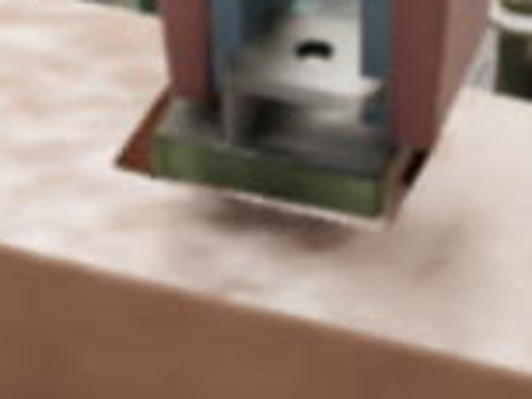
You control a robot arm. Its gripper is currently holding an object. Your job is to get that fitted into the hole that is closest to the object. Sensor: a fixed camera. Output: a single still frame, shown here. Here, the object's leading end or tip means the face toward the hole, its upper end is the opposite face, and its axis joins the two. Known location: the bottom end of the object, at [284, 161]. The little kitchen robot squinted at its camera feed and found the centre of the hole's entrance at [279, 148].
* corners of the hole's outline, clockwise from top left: [179, 67], [445, 129], [385, 233], [108, 166]
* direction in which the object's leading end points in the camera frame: [-0.05, 0.80, 0.60]
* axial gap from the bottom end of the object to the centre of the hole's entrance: 4.6 mm
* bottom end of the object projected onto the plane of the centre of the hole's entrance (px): [283, 199]
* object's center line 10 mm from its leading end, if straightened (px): [286, 77]
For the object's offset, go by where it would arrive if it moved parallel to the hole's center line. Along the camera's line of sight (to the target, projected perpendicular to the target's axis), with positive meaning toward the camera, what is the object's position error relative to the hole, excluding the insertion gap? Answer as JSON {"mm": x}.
{"mm": 8.6}
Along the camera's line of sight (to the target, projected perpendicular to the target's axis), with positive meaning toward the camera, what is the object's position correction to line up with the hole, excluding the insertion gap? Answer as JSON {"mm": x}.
{"mm": -8.6}
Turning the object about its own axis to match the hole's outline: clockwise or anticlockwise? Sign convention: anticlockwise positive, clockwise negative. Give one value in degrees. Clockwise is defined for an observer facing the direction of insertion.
-3
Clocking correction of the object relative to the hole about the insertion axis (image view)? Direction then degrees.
CW 3 deg
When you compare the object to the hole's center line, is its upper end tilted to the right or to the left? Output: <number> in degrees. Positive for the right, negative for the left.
0
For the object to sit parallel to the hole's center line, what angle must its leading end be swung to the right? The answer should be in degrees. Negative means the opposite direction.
0
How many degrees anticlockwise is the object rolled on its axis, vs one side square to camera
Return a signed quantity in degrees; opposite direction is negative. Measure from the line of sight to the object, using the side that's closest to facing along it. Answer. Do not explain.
-17
